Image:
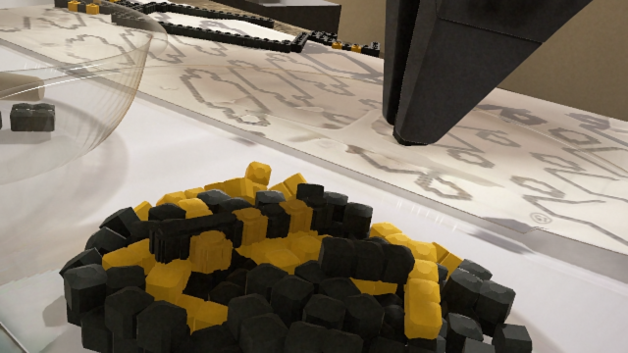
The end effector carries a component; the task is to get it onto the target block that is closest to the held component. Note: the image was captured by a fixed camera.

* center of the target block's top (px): (401, 237)
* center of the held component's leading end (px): (410, 139)
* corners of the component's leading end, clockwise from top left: (391, 133), (420, 133), (430, 145), (400, 146)
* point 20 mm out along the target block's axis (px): (415, 174)
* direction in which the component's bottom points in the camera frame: [-0.08, 0.88, 0.46]
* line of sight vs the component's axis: 67°
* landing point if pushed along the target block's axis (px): (390, 230)
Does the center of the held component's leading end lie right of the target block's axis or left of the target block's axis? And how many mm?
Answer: left, 3.4 mm
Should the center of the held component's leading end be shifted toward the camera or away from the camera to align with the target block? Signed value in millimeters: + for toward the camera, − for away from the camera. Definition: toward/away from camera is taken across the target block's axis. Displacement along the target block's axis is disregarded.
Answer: 2.9
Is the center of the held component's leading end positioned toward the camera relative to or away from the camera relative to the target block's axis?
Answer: away
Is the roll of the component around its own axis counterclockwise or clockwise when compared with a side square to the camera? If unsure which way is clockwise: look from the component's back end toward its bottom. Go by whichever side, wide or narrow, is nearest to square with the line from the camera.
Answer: counterclockwise
